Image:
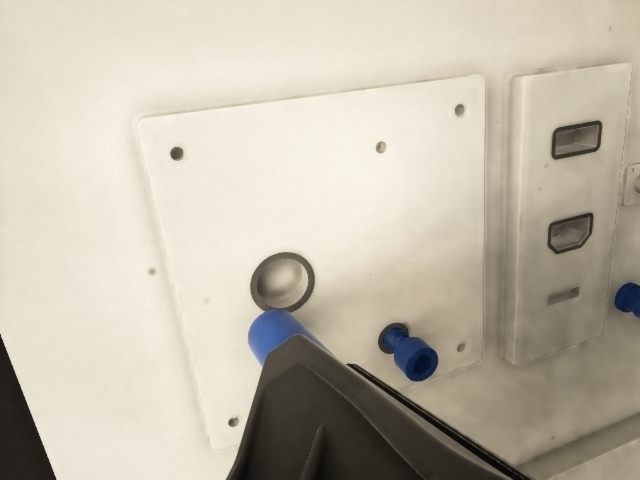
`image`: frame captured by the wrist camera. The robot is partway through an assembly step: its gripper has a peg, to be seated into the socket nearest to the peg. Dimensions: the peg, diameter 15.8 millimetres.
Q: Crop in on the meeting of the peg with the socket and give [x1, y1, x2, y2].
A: [170, 230, 370, 430]
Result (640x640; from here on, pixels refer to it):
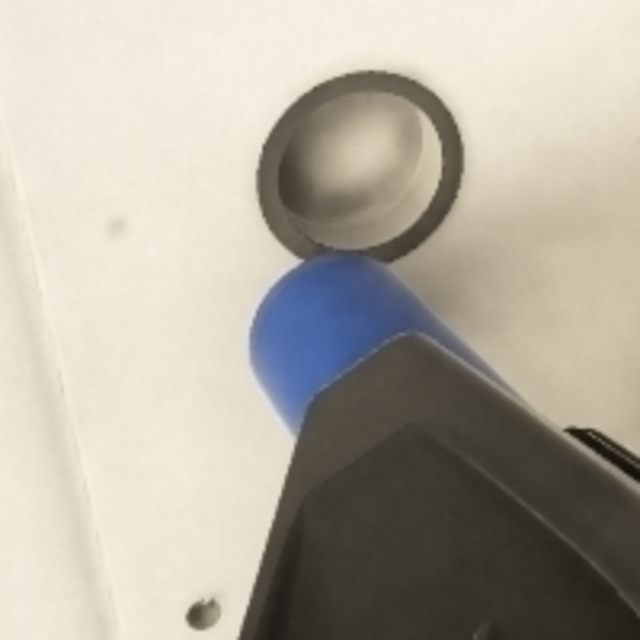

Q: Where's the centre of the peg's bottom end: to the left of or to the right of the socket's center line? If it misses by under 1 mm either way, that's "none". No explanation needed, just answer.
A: Left

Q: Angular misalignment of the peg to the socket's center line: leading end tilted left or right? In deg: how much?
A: Left, 3°

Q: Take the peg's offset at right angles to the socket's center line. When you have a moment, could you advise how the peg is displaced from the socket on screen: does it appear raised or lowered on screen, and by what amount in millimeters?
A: Lowered, 9 mm

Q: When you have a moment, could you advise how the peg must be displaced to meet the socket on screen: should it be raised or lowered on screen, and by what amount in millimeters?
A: Raised, 9 mm

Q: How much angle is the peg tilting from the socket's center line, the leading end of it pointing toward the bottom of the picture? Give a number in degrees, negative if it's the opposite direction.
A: 5

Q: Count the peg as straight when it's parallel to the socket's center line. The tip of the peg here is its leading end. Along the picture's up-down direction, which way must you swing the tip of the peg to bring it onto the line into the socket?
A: Upward

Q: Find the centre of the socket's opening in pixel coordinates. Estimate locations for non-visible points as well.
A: [362, 172]

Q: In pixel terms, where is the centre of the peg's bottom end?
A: [331, 333]

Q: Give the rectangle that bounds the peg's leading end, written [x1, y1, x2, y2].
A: [247, 250, 412, 415]

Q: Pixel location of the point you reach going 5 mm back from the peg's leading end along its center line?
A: [348, 354]

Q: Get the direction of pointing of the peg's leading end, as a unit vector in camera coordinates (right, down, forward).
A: [-0.39, -0.19, 0.90]

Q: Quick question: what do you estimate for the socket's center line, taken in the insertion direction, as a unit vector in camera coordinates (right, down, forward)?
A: [-0.34, -0.28, 0.90]

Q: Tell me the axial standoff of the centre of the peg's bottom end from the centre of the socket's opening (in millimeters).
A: 14 mm

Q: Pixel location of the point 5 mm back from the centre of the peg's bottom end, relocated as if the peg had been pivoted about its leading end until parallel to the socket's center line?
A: [345, 359]

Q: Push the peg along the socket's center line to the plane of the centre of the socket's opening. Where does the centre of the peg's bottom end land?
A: [296, 269]
